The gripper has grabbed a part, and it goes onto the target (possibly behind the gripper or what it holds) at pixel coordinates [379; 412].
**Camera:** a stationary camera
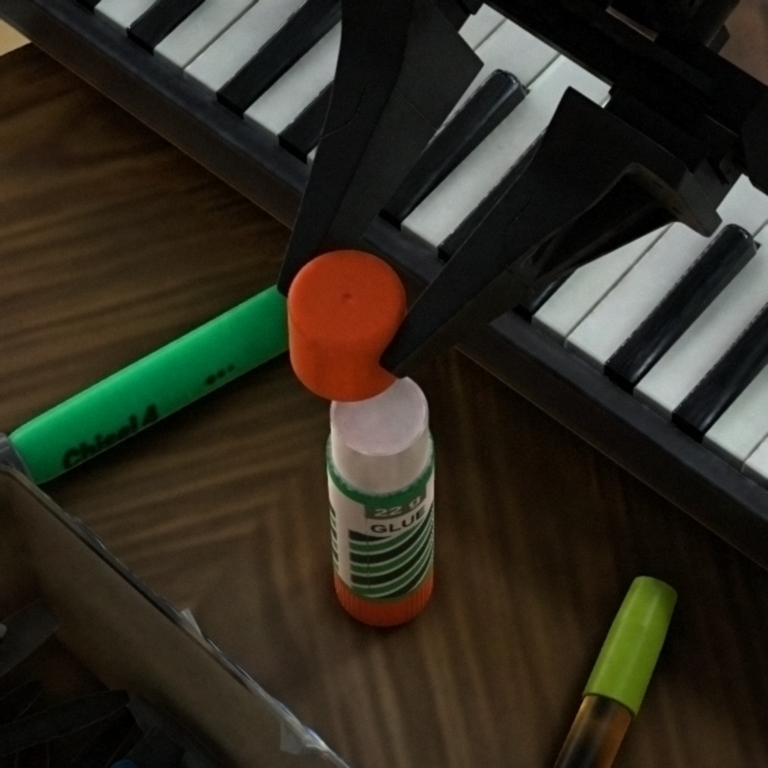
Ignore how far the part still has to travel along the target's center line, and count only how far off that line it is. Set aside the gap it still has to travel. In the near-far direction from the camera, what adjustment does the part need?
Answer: Move it farther from the camera.

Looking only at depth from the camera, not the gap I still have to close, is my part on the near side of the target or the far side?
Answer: It's on the near side.

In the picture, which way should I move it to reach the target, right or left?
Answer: right

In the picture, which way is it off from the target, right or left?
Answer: left

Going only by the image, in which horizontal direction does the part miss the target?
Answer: Leftward
